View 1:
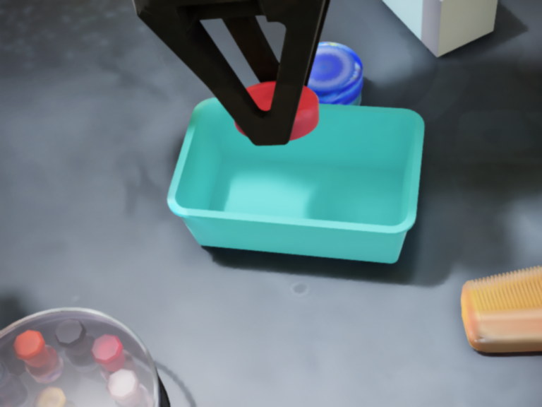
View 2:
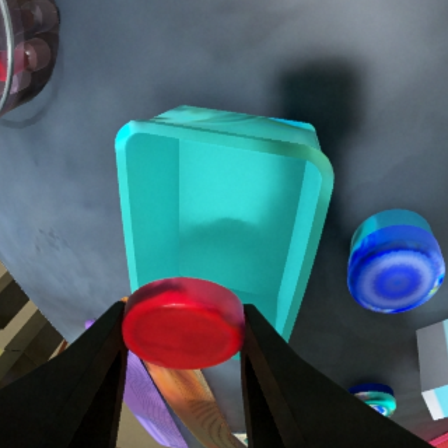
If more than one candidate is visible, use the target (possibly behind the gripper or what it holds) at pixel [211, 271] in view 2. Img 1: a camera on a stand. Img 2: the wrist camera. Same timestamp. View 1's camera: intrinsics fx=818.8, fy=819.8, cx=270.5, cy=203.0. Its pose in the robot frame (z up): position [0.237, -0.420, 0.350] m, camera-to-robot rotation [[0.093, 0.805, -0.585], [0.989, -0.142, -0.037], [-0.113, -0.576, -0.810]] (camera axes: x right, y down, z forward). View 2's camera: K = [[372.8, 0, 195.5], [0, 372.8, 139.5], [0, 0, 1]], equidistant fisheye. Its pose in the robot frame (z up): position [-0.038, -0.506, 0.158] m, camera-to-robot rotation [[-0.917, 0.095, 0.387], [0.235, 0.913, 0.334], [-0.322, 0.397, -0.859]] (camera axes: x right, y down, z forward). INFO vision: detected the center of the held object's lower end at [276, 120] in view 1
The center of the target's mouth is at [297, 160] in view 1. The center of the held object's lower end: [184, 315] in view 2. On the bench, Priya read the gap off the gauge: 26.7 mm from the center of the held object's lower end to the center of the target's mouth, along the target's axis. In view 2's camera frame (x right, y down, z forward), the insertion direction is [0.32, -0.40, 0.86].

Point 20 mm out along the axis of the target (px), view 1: [293, 131]
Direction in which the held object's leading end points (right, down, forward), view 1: [0.04, 0.81, 0.59]
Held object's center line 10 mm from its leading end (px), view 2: [183, 342]
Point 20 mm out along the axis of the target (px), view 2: [192, 312]
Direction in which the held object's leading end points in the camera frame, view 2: [0.00, -0.44, 0.90]
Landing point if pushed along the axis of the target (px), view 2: [210, 258]
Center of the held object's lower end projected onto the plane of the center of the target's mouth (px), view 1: [283, 160]
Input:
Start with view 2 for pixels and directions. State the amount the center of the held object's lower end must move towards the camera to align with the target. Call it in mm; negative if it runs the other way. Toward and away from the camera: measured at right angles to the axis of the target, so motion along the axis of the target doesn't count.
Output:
-6.0
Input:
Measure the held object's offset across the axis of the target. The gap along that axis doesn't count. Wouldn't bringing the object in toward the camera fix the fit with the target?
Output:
No
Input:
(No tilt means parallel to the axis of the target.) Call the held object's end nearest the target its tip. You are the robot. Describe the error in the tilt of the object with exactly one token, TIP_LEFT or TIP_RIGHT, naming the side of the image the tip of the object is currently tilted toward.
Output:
TIP_LEFT
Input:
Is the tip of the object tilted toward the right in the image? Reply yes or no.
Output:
no
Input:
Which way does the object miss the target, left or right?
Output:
left
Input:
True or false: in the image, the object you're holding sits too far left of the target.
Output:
True
